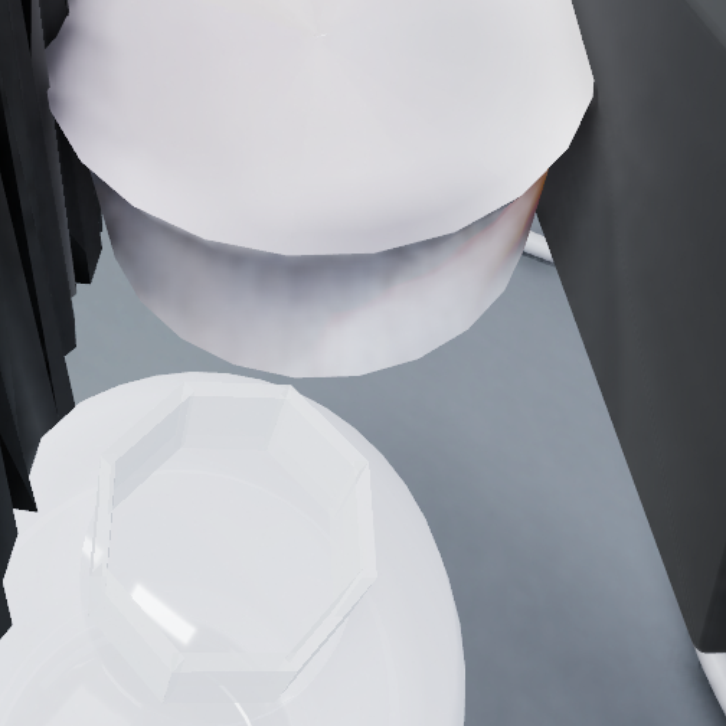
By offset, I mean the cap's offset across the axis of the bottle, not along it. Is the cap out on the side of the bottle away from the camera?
Yes

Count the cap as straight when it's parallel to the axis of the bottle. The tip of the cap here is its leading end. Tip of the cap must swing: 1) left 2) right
1

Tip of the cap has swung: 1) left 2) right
2
